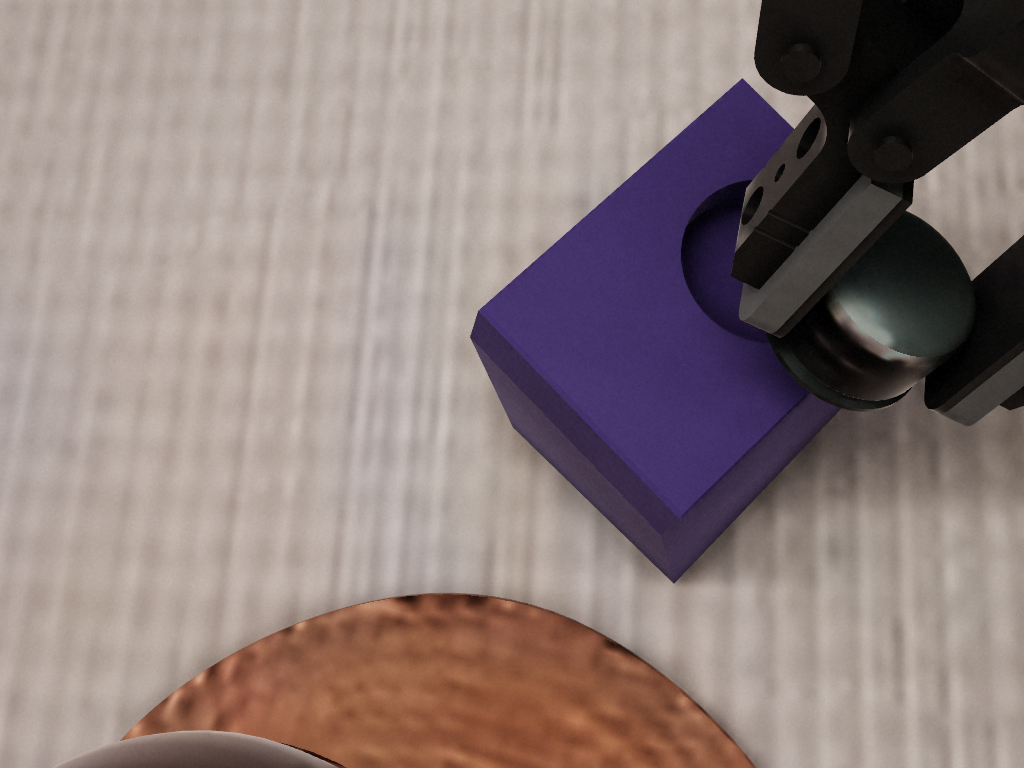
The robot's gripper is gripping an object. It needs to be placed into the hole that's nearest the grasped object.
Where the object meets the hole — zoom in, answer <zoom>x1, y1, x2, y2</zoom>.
<zoom>474, 40, 1024, 590</zoom>
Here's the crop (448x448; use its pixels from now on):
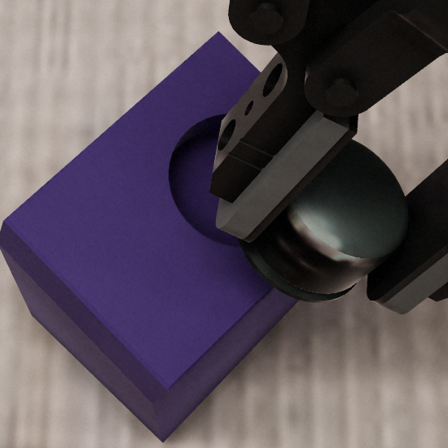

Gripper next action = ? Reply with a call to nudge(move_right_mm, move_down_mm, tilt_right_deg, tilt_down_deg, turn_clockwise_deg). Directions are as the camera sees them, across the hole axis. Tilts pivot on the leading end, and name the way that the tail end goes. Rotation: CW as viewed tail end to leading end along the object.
nudge(-8.3, -16.7, -15, 12, 0)
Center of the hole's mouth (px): x=237, y=179
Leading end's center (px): x=298, y=236
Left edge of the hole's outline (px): x=168, y=176
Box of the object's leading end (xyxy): [234, 173, 361, 302]
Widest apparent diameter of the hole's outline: 142 px
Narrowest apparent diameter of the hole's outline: 128 px
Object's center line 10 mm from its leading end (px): x=326, y=212
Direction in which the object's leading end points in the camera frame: [-0.36, 0.44, 0.82]
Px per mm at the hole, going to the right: 4.5
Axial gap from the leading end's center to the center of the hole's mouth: 13.2 mm
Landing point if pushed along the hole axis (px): x=279, y=254
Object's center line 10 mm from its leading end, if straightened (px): x=315, y=221
